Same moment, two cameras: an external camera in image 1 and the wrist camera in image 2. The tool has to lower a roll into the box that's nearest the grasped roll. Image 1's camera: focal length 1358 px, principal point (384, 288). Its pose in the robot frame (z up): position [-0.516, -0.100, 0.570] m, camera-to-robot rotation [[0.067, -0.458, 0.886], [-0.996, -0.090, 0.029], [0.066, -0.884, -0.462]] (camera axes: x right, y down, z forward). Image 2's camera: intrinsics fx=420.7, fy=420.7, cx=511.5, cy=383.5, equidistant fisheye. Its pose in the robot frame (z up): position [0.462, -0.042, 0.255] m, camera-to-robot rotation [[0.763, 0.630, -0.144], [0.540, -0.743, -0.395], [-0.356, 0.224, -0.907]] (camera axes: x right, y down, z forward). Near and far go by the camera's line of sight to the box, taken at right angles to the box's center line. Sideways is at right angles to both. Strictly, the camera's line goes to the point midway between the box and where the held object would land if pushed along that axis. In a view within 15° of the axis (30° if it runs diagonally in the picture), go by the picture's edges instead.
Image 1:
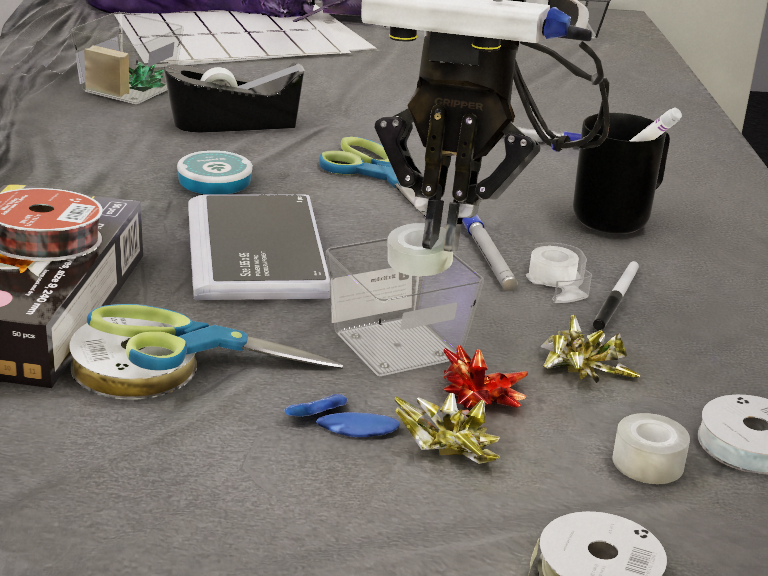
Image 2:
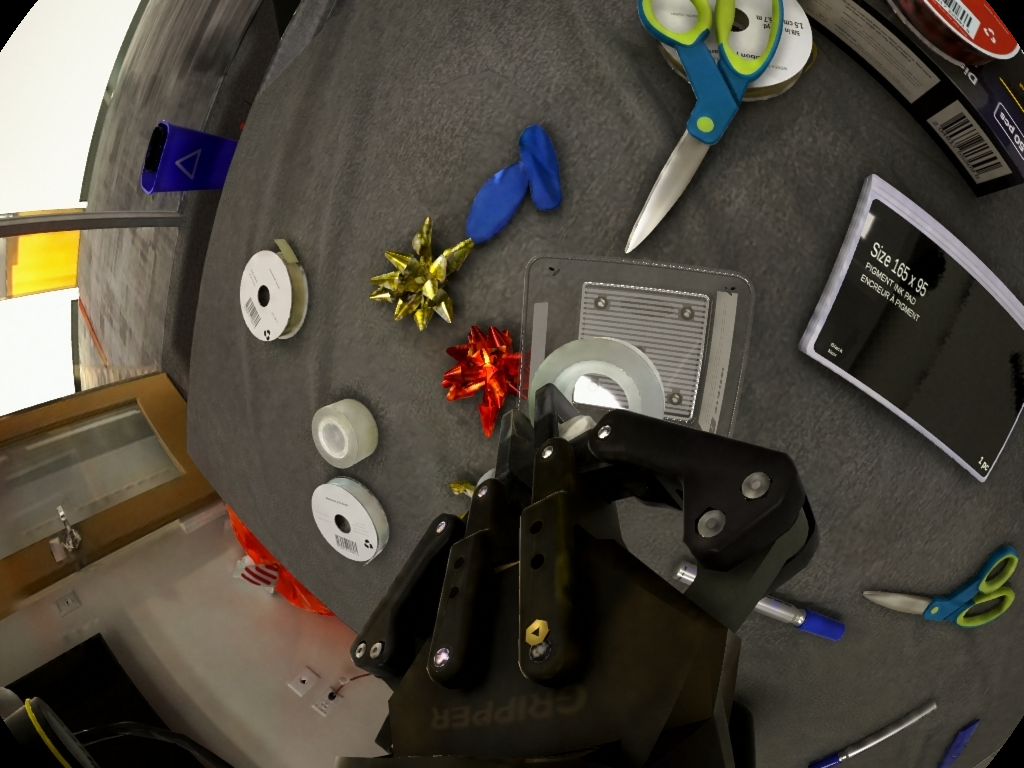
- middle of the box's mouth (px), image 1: (404, 264)
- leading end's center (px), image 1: (420, 259)
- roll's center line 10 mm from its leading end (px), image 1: (420, 248)
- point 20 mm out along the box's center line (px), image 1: (405, 242)
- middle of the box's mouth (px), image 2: (627, 377)
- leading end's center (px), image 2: (602, 400)
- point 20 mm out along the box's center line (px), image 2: (622, 388)
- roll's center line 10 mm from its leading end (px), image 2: (598, 404)
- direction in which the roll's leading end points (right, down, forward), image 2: [0.37, -0.13, 0.92]
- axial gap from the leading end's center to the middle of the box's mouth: 6.8 mm
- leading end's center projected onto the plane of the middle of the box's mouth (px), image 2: (604, 396)
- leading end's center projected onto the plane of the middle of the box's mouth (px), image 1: (419, 267)
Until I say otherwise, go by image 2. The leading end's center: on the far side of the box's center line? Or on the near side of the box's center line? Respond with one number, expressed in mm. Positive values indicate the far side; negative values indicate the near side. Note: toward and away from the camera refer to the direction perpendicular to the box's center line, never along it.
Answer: +12.1
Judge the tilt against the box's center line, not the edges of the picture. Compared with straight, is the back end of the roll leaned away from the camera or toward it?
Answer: Toward the camera
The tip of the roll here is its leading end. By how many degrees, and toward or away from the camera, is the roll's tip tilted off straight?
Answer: 5 degrees, away from the camera.
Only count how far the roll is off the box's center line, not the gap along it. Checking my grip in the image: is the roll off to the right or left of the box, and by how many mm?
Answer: Left, 5.1 mm
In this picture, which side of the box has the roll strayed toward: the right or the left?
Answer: It has strayed toward the left.
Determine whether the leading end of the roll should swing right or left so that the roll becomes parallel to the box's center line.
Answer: left
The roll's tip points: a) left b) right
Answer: b
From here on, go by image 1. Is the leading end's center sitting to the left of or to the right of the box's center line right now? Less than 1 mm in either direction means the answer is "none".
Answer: right
